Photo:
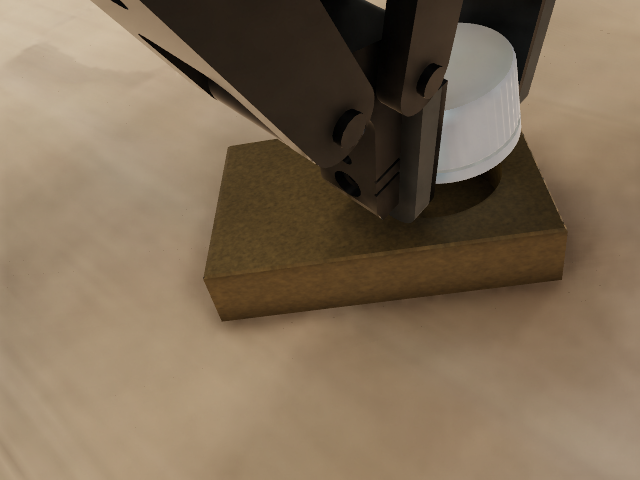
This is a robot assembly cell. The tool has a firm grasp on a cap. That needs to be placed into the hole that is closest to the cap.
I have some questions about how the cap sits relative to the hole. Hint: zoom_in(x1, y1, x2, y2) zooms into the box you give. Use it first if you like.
zoom_in(200, 110, 560, 470)
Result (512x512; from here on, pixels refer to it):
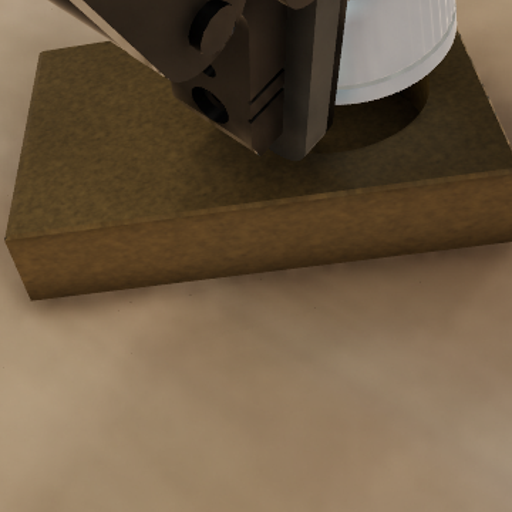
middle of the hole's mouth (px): (326, 88)
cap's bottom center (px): (351, 33)
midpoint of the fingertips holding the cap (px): (331, 16)
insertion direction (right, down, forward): [0.18, 0.73, 0.66]
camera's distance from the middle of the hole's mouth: 14.8 cm
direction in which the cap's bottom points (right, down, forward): [0.27, 0.64, 0.72]
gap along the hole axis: 12.1 mm
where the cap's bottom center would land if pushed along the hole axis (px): (354, 96)

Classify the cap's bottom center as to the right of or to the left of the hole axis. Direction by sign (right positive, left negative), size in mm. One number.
4.3

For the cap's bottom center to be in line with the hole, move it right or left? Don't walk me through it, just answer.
left

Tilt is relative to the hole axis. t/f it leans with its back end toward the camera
true

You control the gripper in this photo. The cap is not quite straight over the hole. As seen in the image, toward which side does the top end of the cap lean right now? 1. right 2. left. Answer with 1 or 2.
2

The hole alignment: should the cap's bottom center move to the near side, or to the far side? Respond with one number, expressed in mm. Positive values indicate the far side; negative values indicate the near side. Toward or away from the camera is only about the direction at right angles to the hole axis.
3.0

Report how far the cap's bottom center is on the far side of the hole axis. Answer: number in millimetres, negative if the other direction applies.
-3.0
